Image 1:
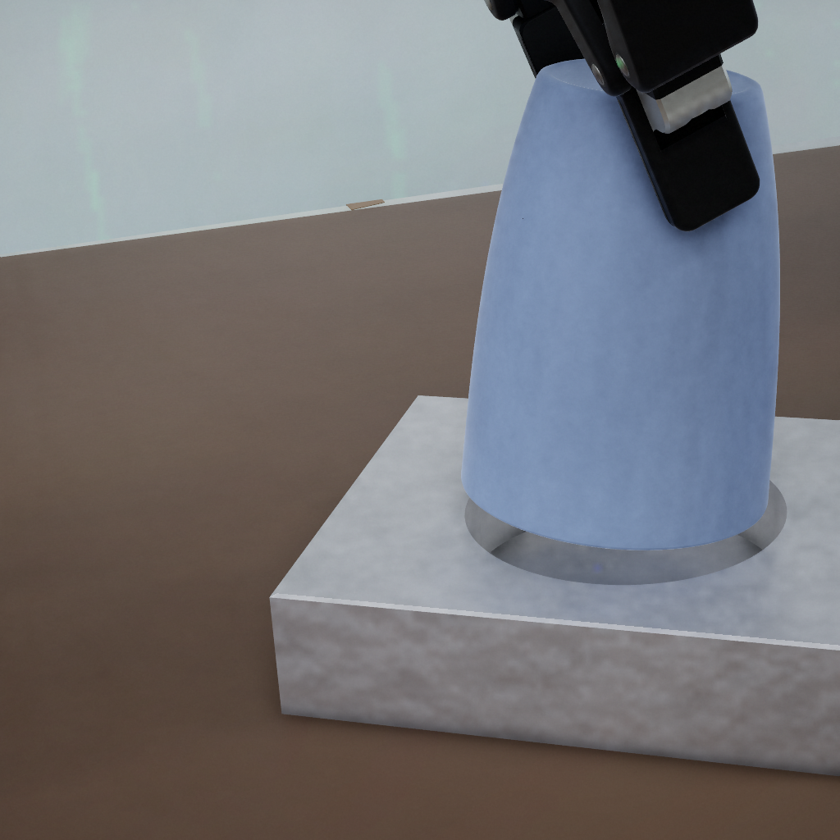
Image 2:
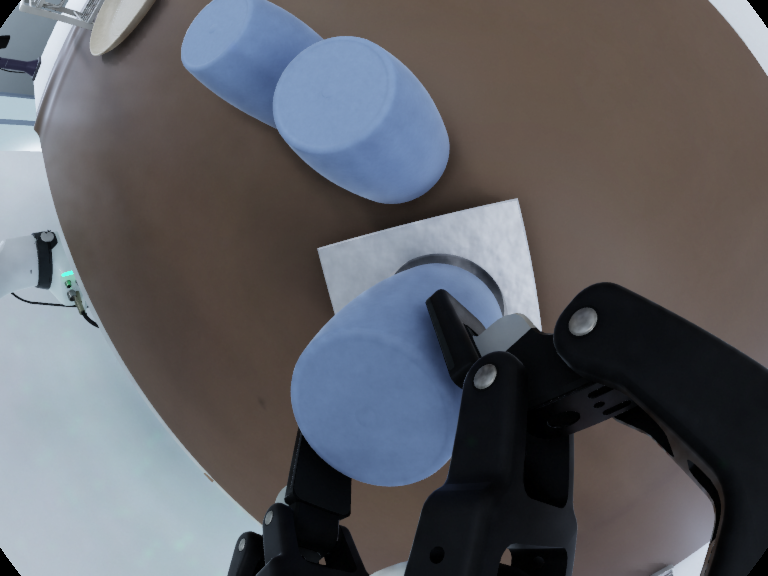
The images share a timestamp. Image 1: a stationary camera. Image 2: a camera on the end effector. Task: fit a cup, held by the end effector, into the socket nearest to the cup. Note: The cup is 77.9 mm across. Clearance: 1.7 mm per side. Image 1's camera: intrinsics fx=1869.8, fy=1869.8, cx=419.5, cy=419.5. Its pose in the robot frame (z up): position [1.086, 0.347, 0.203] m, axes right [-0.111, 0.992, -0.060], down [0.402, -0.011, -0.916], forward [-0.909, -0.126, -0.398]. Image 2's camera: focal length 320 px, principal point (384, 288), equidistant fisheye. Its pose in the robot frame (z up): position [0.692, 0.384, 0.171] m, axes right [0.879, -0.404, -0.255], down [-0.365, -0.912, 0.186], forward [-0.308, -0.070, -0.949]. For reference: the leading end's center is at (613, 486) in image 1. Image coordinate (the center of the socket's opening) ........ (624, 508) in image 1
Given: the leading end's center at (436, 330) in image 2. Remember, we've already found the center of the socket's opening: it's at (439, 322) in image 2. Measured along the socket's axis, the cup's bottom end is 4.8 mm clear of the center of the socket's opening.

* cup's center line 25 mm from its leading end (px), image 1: (621, 394)
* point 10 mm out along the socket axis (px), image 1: (623, 472)
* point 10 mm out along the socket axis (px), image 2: (437, 327)
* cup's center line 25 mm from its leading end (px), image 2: (427, 342)
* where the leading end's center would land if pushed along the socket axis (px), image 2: (437, 328)
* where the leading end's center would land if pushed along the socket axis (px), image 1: (613, 503)
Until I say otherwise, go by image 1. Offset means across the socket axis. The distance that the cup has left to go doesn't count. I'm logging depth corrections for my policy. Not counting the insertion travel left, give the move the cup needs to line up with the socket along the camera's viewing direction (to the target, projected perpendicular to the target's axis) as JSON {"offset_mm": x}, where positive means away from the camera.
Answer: {"offset_mm": -3}
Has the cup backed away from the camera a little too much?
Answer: Yes
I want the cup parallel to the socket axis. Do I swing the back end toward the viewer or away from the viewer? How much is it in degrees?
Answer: toward, 3°
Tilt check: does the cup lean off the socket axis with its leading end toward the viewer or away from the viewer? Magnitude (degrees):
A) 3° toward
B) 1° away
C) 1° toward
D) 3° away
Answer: A
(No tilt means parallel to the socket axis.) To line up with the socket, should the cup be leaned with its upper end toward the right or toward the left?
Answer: Its upper end should be leaned toward the left.
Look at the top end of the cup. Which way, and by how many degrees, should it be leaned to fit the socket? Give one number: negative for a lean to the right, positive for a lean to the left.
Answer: +6°
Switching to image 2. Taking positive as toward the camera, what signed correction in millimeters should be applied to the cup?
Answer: +4 mm
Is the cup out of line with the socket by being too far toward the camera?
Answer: No
